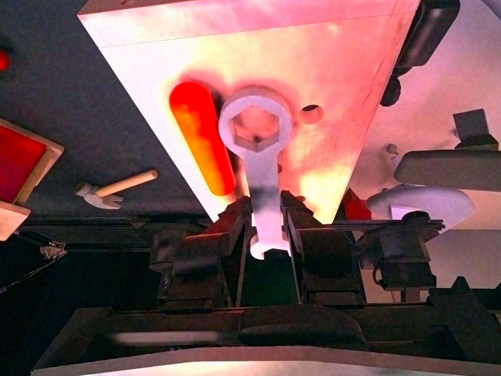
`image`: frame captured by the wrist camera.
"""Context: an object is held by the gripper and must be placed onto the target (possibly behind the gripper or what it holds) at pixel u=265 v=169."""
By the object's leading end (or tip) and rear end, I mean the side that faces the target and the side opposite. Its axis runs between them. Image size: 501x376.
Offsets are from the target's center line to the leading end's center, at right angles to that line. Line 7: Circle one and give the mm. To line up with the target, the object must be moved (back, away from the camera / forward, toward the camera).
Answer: Forward, toward the camera, 11 mm
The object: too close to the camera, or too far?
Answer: Too far
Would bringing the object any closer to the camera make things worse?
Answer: No
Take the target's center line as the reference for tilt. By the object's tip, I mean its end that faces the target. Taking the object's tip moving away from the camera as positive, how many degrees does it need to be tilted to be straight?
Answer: -10°
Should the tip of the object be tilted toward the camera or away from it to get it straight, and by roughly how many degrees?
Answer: Toward the camera, 10°
